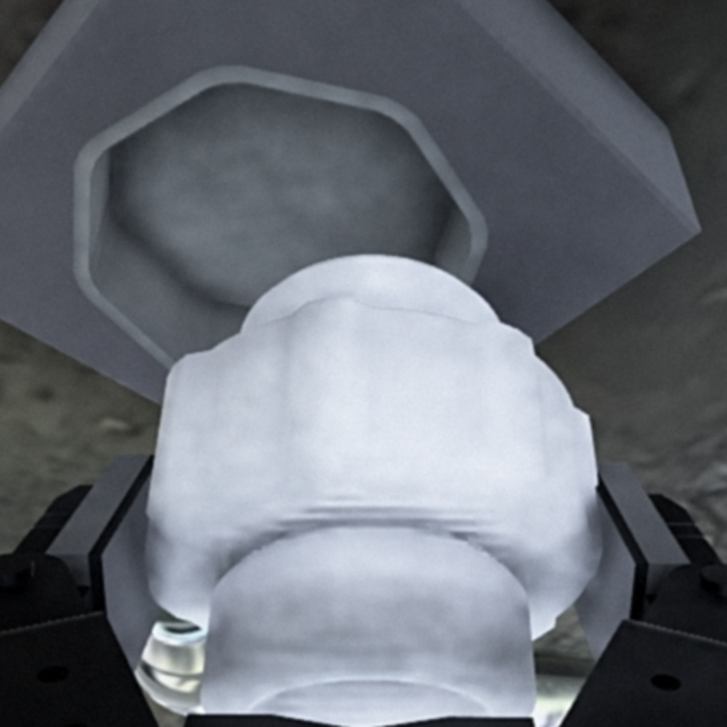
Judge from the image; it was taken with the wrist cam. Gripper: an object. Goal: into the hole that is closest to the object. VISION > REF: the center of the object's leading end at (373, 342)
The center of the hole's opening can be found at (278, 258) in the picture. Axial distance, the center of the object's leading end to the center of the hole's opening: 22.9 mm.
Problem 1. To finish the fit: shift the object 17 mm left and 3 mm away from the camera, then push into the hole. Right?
No. Swing the object's rear end 5° toward the camera, pivoting on its leading end. Then make that move, and guide it straight in.

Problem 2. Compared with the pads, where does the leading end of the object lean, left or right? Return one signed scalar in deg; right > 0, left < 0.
-1
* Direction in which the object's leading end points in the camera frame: [-0.01, -0.82, 0.57]
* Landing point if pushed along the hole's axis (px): (372, 251)
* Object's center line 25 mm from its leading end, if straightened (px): (373, 460)
